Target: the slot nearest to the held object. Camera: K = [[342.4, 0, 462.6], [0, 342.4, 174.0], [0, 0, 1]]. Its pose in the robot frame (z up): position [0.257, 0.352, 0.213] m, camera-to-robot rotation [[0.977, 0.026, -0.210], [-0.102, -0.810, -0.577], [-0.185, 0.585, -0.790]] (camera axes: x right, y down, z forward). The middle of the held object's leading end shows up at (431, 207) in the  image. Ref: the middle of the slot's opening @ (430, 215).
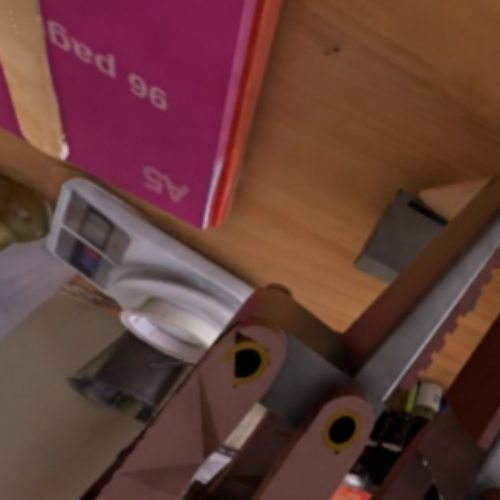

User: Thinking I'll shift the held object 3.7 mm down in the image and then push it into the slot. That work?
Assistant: Not yet. Tilt the held object's tail end 2.3° left and 15.6° up in the image, pivoting on its leading end. Turn it 8.8° counterclockwise, as seen from its tail end. Then make that move, and push it straight in.
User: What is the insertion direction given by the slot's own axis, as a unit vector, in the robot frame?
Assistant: [-0.56, -0.74, -0.38]
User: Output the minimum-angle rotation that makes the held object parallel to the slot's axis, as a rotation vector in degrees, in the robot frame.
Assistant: [-13, 6, 8]
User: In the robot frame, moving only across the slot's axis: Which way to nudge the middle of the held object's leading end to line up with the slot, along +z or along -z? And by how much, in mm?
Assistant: +z, 3.0 mm
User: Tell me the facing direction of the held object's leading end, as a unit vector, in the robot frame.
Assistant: [-0.60, -0.55, -0.58]
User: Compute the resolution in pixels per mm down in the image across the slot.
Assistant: 1.7
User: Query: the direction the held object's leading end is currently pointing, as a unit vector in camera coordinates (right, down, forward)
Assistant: [-0.42, 0.09, 0.90]
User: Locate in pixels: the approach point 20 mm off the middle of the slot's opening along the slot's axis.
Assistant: (442, 204)
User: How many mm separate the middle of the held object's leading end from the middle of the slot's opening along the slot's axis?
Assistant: 3.0 mm
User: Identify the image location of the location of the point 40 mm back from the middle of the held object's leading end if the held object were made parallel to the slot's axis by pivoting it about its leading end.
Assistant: (459, 183)
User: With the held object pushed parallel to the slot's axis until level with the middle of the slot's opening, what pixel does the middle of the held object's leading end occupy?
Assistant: (429, 208)
